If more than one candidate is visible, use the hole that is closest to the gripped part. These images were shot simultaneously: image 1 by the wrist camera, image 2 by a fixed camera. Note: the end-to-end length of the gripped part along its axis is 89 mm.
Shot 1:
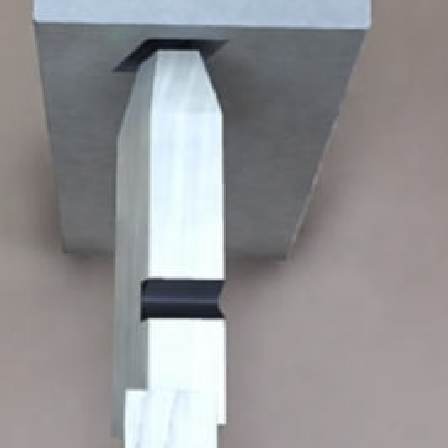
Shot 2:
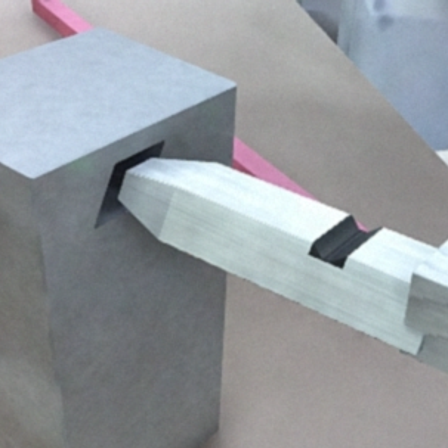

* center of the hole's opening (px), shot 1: (168, 56)
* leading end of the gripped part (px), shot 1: (169, 56)
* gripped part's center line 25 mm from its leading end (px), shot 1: (168, 205)
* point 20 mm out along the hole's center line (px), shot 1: (166, 176)
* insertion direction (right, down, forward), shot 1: [0.03, -0.96, 0.29]
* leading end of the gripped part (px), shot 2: (134, 178)
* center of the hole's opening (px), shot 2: (130, 183)
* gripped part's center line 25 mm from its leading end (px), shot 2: (252, 227)
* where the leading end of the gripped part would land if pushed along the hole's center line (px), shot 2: (129, 176)
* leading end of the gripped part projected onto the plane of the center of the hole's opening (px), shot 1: (169, 51)
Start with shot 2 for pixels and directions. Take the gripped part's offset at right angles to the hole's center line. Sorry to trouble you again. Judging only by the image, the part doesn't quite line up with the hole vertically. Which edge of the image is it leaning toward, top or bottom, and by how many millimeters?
Top, 1 mm
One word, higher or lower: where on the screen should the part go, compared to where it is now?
lower
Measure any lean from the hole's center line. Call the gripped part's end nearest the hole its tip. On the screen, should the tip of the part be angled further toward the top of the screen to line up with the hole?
Yes
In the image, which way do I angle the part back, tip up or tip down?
Tip up
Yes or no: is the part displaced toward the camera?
Yes
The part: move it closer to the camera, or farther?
Farther
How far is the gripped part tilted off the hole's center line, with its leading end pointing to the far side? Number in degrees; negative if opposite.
+1
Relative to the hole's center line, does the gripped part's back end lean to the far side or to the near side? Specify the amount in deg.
near side, 1 degree
